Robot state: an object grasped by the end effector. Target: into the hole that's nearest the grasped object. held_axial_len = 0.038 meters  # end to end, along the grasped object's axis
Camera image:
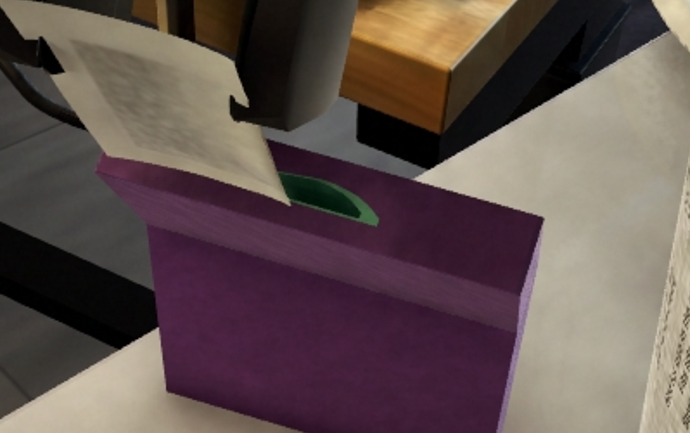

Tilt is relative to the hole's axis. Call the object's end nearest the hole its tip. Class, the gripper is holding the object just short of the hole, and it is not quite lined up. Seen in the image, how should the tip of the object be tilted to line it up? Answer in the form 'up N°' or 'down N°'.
up 5°
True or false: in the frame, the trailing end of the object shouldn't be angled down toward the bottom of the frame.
False
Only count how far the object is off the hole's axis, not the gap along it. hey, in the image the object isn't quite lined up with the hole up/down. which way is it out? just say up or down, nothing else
down
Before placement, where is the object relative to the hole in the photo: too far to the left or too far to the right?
It's too far to the left.
